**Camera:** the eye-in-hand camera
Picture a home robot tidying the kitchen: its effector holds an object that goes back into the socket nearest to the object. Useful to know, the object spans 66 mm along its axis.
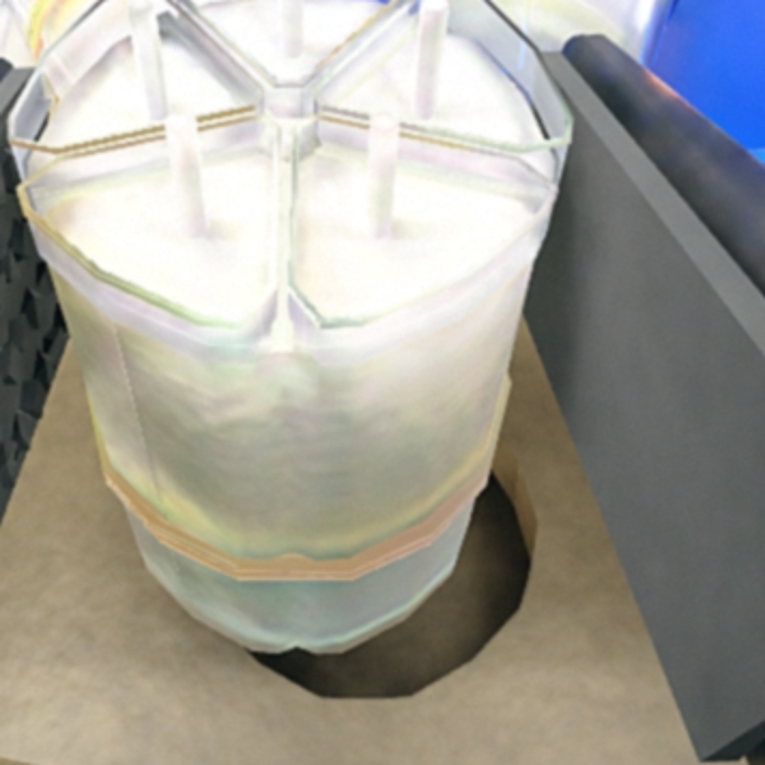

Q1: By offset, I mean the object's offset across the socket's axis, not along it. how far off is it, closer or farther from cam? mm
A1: farther, 3.8 mm
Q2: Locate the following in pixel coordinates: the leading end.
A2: (300, 492)
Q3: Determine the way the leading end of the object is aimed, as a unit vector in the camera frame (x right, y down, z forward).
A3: [0.03, 0.65, 0.76]
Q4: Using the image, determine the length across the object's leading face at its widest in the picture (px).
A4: 329 px
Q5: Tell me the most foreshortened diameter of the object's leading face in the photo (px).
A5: 300 px
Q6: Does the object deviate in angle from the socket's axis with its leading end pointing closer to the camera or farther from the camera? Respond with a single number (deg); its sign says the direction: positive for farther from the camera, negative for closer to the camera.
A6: -4
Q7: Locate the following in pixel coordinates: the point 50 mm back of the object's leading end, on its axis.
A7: (290, 190)
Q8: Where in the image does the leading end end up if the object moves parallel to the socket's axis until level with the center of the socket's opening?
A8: (304, 502)
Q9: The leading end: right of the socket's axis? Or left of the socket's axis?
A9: Left
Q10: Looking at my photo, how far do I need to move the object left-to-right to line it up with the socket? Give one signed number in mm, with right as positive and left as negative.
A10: +5.8 mm
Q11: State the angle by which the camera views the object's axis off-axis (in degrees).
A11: 27 degrees
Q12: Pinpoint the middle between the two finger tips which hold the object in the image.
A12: (292, 189)
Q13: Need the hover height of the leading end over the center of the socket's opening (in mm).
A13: 3.3 mm
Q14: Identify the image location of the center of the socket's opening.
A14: (360, 517)
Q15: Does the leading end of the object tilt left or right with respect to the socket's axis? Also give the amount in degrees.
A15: Left, 8 degrees
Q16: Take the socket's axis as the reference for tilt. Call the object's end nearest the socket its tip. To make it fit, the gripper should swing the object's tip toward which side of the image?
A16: Right
